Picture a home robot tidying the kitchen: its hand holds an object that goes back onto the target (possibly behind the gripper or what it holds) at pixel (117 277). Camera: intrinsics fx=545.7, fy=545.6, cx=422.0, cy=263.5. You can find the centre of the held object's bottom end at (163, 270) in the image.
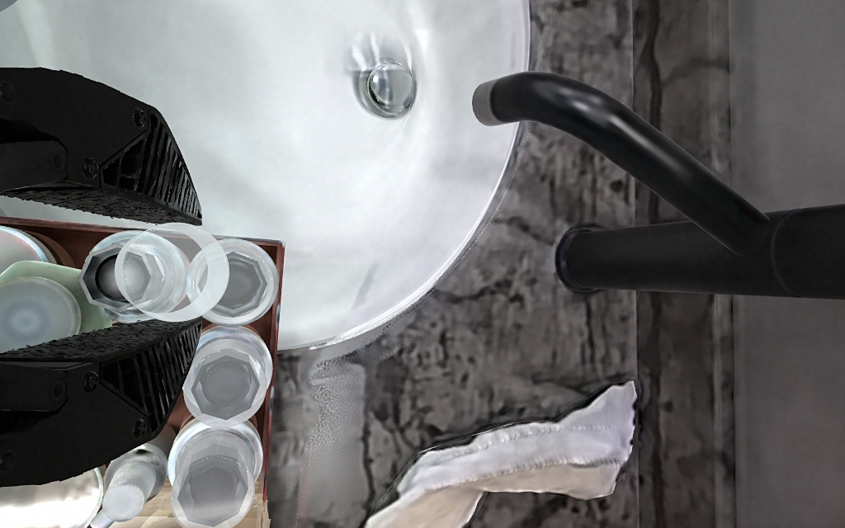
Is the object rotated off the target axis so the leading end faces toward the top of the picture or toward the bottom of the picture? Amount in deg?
Up, 1°
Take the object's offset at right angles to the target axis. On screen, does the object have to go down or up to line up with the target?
Down
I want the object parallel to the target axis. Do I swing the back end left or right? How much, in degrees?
Left, 13°
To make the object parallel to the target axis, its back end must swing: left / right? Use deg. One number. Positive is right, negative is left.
-13
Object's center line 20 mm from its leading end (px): (171, 271)
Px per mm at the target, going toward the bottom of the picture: 2.7
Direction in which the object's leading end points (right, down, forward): [-0.54, 0.00, 0.84]
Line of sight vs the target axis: 10°
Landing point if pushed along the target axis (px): (166, 270)
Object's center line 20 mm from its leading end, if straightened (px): (155, 270)
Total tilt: 13°
